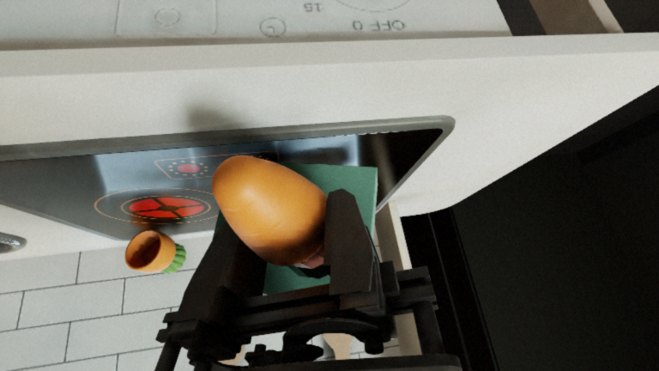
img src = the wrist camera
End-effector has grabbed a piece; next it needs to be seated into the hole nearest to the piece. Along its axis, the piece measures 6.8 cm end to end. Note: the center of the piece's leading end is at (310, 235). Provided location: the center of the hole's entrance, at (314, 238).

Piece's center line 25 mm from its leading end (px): (288, 217)
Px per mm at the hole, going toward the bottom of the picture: 2.0
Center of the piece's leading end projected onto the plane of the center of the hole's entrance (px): (312, 236)

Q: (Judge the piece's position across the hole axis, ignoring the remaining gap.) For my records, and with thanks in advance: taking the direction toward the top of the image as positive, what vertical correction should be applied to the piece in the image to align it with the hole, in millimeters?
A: -1.1 mm

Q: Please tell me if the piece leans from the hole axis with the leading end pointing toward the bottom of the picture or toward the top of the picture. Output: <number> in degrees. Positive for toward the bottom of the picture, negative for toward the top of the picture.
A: 8

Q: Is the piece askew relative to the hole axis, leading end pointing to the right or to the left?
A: Right

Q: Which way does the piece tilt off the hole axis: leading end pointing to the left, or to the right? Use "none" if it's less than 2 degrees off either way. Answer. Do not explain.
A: Right
